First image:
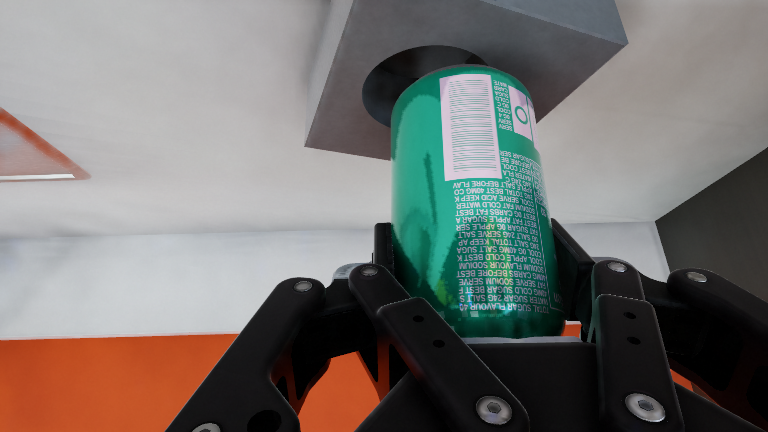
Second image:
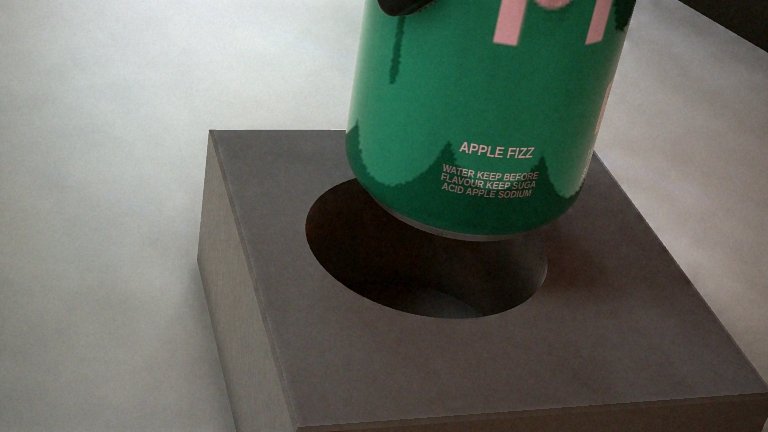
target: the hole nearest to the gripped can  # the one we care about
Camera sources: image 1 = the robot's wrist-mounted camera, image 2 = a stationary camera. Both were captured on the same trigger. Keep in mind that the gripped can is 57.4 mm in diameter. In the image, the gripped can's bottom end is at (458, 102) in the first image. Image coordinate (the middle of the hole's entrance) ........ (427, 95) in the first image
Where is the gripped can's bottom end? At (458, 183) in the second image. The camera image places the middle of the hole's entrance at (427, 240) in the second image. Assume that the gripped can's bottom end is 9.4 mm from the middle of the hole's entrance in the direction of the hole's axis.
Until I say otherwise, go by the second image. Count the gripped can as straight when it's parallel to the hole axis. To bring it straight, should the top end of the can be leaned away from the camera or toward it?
Lean it 2 degrees away from the camera.

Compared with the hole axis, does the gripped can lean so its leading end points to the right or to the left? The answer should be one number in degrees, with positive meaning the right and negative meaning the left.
1

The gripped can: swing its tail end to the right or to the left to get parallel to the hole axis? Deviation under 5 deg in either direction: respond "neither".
neither

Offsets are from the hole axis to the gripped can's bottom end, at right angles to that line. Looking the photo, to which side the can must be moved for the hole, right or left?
Left

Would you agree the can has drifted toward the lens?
No

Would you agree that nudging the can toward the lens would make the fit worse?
No
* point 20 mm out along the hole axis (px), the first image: (430, 133)
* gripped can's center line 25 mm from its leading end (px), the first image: (462, 154)
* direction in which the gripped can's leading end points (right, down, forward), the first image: [0.01, -0.92, 0.38]
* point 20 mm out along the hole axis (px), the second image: (442, 169)
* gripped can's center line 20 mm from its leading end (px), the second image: (473, 112)
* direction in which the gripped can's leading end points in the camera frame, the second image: [-0.14, 0.80, 0.58]
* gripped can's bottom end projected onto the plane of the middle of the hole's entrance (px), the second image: (451, 215)
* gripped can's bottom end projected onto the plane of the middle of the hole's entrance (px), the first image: (456, 85)

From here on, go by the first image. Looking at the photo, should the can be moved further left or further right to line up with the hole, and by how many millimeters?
Further left, 13.1 mm

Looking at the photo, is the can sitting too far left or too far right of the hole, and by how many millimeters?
Too far right, 13.1 mm

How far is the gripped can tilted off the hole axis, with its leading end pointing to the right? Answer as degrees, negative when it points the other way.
2

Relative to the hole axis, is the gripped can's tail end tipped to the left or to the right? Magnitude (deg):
2 deg left
